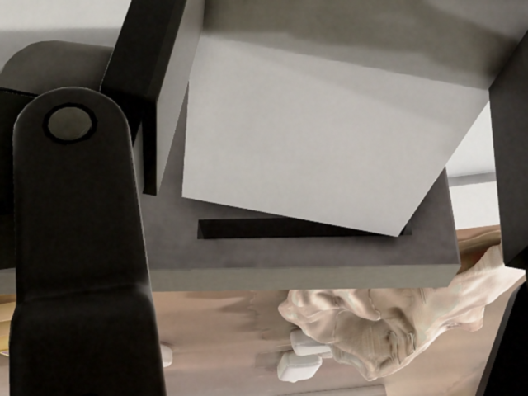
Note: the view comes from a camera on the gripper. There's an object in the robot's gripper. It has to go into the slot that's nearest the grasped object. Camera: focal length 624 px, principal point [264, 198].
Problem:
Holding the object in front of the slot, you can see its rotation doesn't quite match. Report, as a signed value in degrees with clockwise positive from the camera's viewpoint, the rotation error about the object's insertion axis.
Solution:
+8 degrees
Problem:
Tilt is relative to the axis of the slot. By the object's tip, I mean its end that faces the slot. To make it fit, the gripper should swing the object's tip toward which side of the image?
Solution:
Right
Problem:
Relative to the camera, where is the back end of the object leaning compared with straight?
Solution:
Away from the camera
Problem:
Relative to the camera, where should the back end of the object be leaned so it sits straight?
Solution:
Toward the camera
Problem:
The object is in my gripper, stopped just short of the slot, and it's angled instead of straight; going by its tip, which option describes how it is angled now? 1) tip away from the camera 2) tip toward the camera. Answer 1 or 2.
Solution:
2
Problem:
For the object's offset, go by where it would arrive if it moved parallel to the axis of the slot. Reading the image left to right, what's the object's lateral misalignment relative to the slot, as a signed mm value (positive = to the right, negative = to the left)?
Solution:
-3.1 mm
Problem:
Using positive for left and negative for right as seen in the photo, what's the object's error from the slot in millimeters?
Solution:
+3.1 mm
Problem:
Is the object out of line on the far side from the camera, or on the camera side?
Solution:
On the far side from the camera, 1.4 mm.
